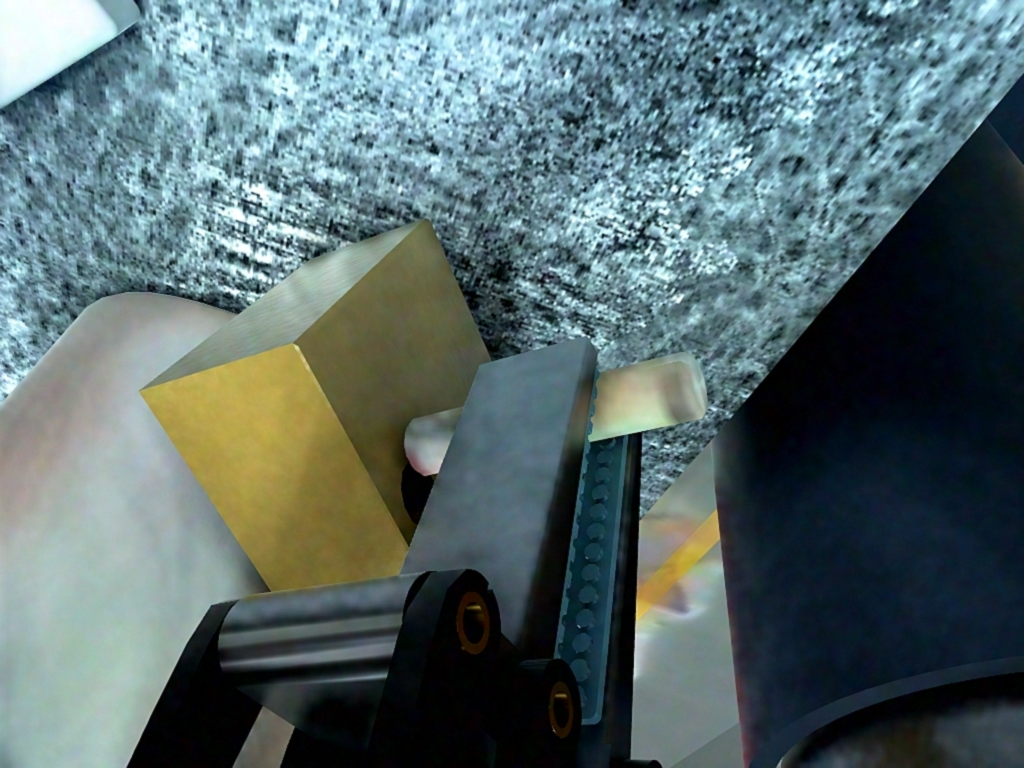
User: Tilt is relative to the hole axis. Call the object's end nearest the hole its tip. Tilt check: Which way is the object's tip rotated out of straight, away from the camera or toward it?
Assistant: The tip is rotated 6° away from the camera.

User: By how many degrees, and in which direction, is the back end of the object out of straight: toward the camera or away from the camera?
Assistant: 6°, toward the camera

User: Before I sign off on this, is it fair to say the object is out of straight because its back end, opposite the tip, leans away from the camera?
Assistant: No

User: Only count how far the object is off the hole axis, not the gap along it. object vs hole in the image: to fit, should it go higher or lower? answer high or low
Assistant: low
